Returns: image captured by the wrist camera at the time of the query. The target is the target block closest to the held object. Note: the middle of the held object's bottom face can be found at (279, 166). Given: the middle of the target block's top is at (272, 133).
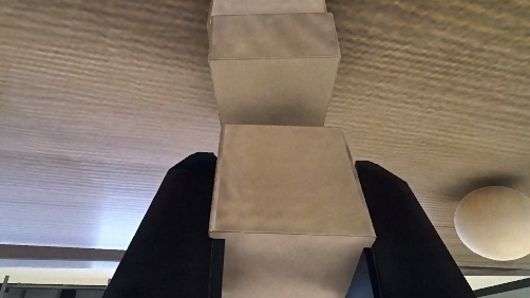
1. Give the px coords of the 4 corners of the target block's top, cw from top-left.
(206, 58), (342, 55), (311, 178), (230, 179)

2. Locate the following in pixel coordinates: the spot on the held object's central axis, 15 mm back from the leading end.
(281, 212)

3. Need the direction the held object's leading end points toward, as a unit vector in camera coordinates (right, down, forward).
[0.00, -0.69, 0.73]

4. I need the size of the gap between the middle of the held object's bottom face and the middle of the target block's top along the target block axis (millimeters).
12.2

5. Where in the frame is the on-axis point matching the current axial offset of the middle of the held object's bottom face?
(273, 170)

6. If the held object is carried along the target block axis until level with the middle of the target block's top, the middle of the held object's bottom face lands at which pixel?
(277, 128)

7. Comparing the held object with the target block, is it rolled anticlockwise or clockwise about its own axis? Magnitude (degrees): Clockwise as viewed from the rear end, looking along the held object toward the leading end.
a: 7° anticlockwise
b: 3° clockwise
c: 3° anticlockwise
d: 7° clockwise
b

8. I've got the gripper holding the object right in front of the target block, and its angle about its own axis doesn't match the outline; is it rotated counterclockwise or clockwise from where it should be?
It's rotated 3° clockwise from where it should be.

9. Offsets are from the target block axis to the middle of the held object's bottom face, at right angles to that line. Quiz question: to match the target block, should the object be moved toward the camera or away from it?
Away from it

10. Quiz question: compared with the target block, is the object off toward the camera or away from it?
Toward it

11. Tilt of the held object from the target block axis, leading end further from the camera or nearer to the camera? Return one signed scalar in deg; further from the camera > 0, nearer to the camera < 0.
15
